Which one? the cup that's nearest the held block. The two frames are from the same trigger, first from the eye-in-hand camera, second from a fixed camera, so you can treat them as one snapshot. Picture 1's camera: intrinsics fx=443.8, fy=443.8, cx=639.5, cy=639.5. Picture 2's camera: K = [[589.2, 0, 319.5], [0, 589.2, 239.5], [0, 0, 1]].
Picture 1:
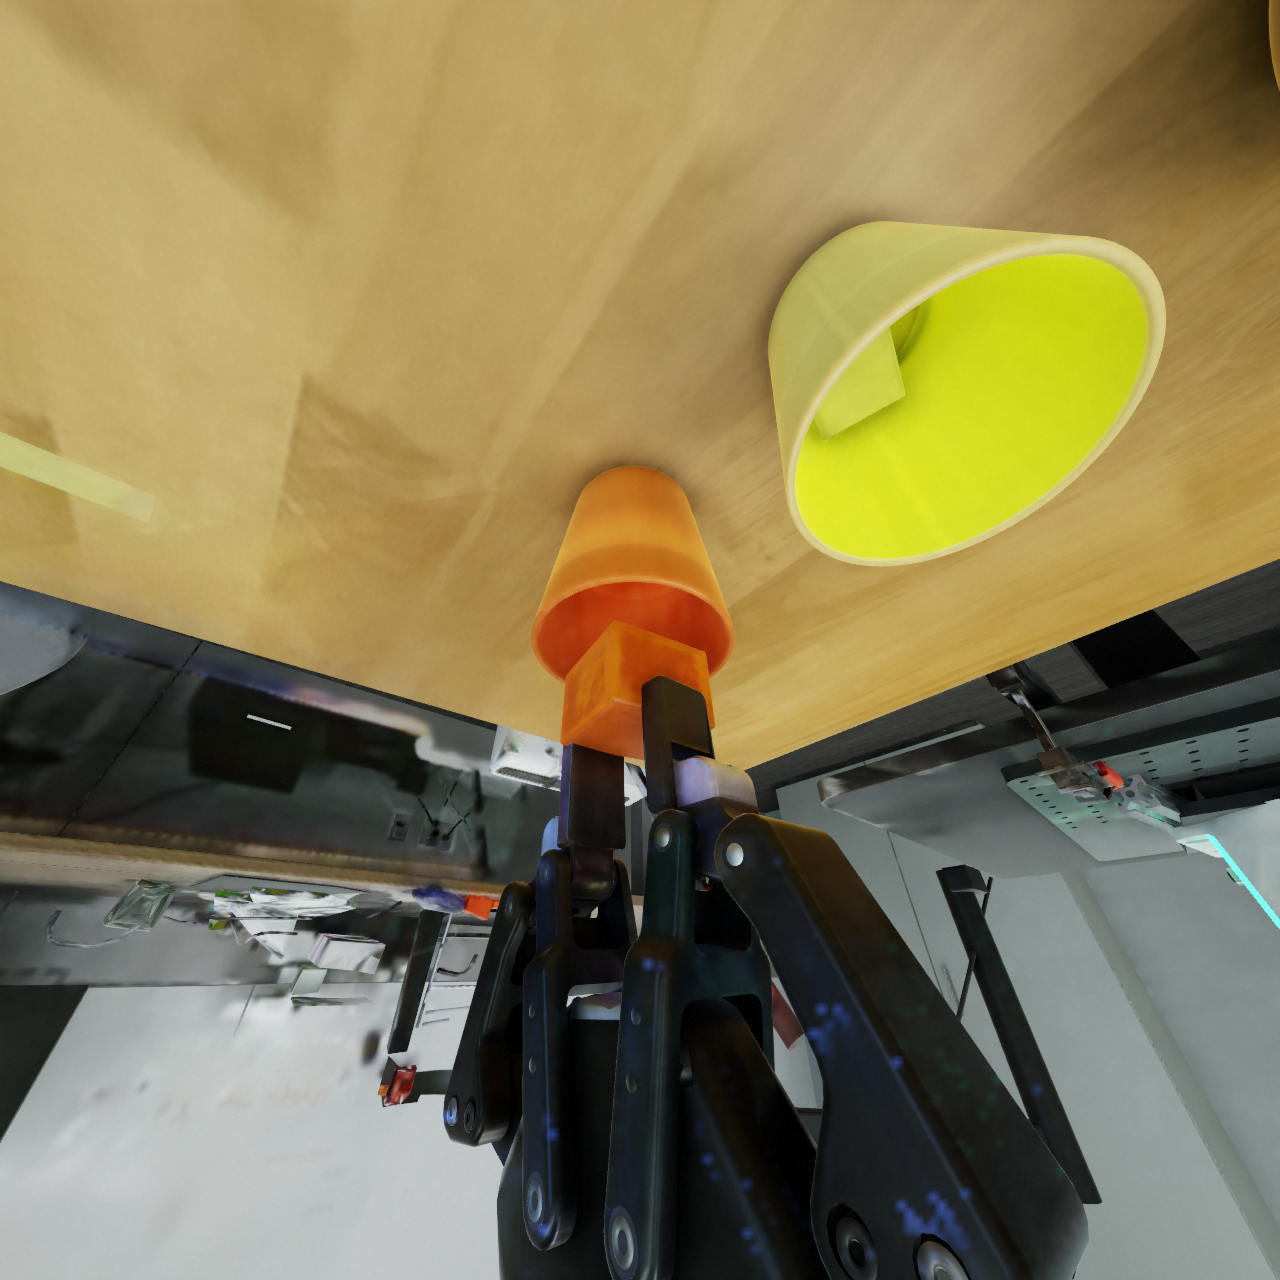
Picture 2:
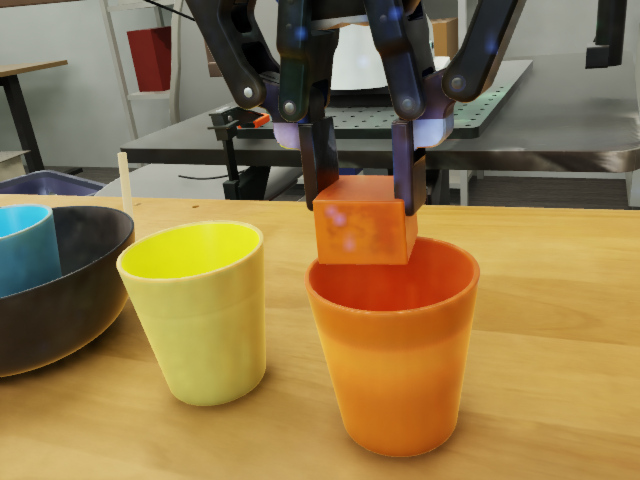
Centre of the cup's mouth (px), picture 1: (633, 649)
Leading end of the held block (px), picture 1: (633, 663)
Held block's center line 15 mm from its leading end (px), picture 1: (635, 701)
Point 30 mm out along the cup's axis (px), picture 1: (633, 719)
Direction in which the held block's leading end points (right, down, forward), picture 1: [-0.04, -0.80, 0.60]
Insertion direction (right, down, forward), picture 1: [-0.02, -0.79, 0.61]
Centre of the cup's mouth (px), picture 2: (390, 269)
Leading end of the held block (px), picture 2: (370, 248)
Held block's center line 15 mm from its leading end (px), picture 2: (368, 215)
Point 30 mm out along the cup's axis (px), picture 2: (385, 206)
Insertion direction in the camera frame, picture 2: [0.11, 0.92, 0.38]
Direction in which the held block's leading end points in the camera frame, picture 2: [0.10, 0.93, 0.36]
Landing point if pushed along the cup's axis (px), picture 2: (372, 273)
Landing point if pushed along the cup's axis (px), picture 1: (633, 635)

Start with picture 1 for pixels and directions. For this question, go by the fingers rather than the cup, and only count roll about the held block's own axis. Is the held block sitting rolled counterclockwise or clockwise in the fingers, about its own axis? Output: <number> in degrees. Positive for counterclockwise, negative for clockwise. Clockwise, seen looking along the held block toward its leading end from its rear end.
10

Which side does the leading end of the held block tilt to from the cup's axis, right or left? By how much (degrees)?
1 deg left

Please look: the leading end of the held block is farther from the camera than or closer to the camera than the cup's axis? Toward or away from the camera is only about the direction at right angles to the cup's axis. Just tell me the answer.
Closer

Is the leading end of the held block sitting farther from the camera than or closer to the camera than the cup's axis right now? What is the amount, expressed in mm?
8 mm closer
